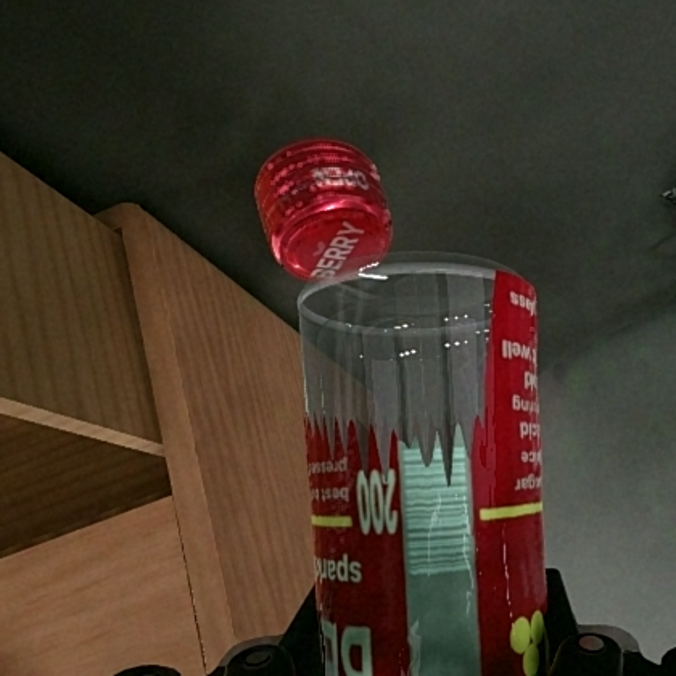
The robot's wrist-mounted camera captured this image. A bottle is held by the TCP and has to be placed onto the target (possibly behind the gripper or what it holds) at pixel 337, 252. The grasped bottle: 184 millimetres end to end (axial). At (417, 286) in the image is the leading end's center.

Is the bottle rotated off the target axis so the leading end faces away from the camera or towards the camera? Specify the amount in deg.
Towards, 13°
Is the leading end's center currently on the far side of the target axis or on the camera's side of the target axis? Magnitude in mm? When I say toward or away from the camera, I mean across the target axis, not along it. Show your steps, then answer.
Leading end at (417, 286), target at (337, 252)
Gap along the axis ≈ 10.1 mm
Pushed straight on, it lands at (405, 249)
Its miss has a component of 14.9 px away from the camera
Scale that way ≈ 2.66 px/mm
Offset = 14.9 / 2.66 = 5.6 mm
So: Far side, 5.6 mm
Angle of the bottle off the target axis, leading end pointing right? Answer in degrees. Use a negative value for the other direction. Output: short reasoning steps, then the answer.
Leading end at (417, 286)
50 mm back along its center line: (428, 502)
If it were straight, that would be at (481, 488)
The difference has a component of 54.4 px left
At about 4.5 px/mm, that's 54.4 / 4.5 = 12.1 mm
Its back end leans asin(12.1 / 50) = 14° that way, so its leading end points right
So: 14
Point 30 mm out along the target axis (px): (371, 372)
